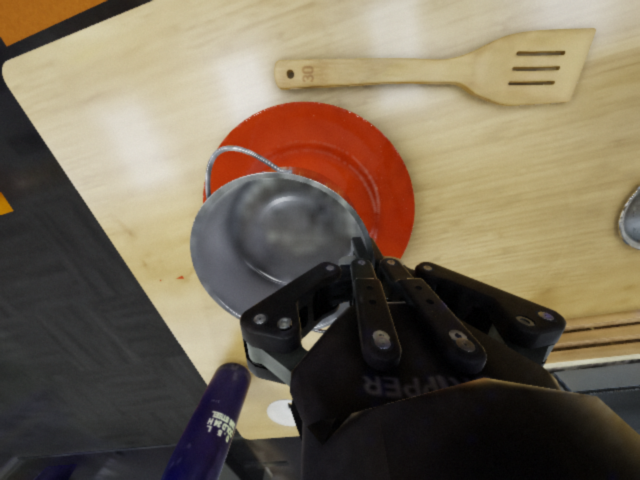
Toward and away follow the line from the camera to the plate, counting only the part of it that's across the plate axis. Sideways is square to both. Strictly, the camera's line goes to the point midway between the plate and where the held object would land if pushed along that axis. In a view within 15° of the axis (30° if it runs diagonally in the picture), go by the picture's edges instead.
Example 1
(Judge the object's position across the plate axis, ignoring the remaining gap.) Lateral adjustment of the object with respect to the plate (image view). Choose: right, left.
Right

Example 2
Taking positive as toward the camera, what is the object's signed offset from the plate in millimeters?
+16.6 mm
